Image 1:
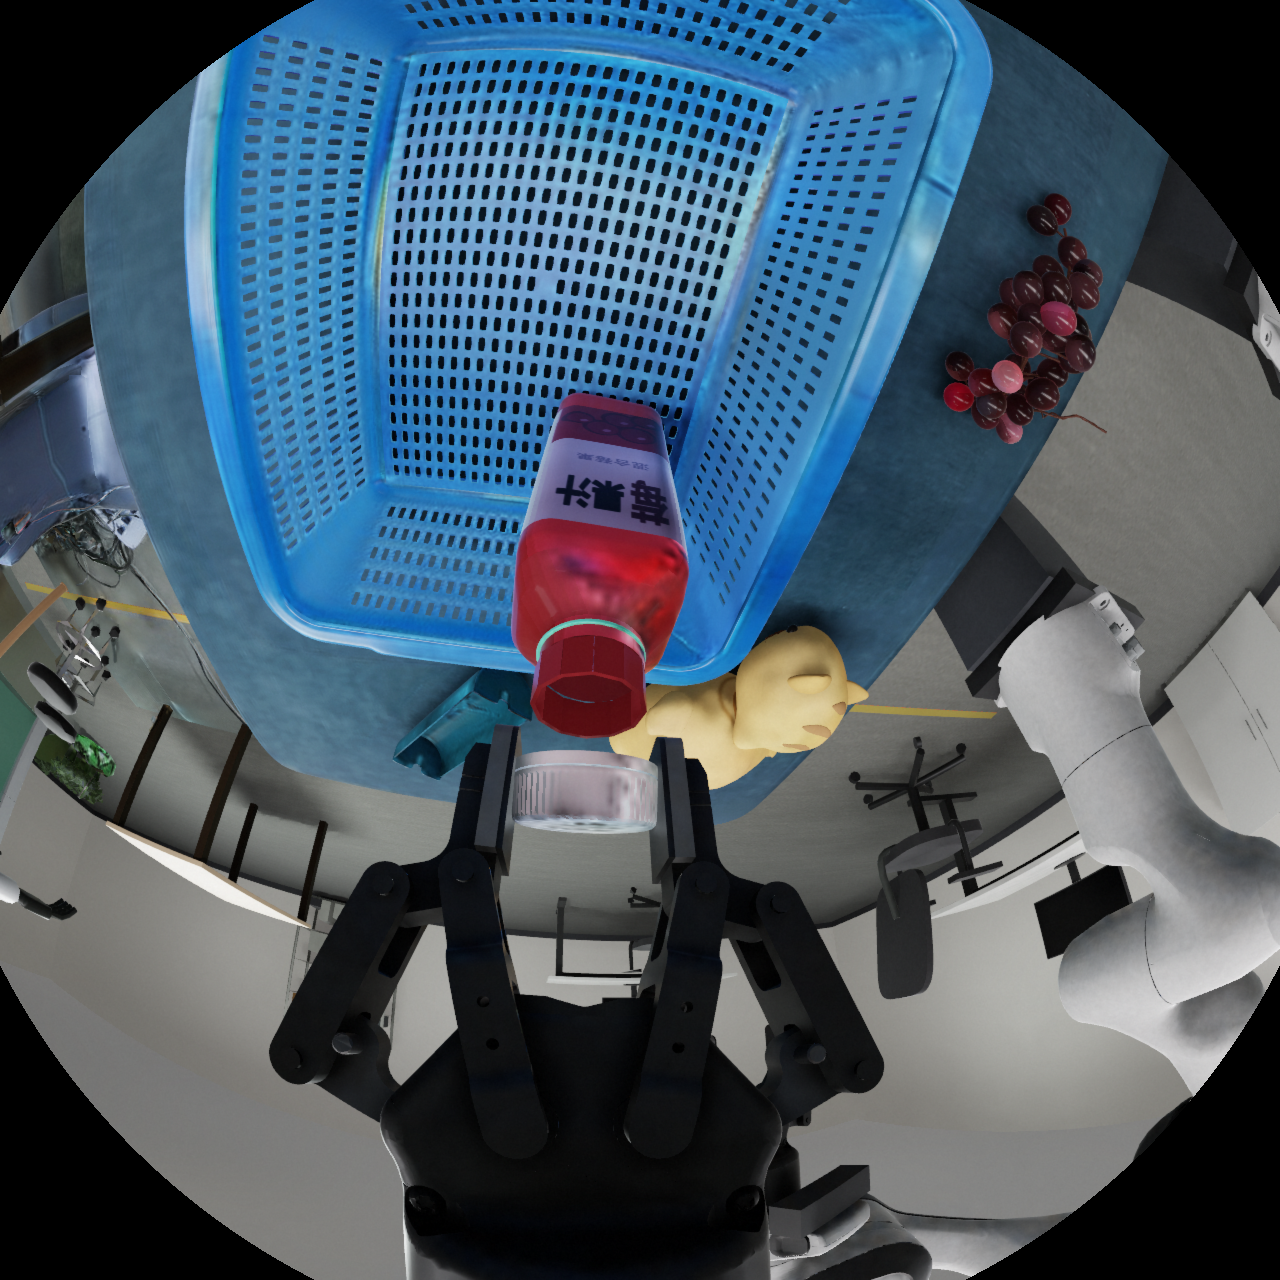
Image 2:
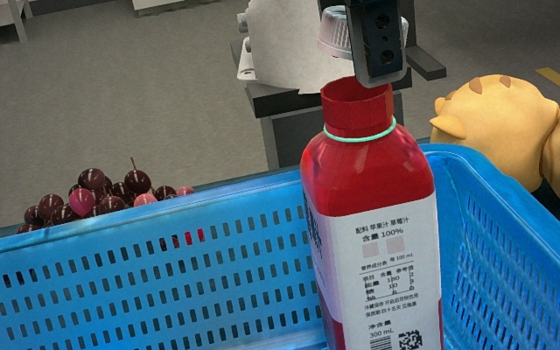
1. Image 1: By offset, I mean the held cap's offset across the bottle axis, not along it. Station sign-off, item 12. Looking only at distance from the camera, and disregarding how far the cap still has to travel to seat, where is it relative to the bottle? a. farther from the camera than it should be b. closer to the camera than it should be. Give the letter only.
a
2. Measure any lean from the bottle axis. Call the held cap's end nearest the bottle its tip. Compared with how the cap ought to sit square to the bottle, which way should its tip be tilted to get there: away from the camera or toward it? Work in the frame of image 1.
Away from the camera
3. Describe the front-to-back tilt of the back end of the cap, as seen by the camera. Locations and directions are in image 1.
Leaning away from the camera
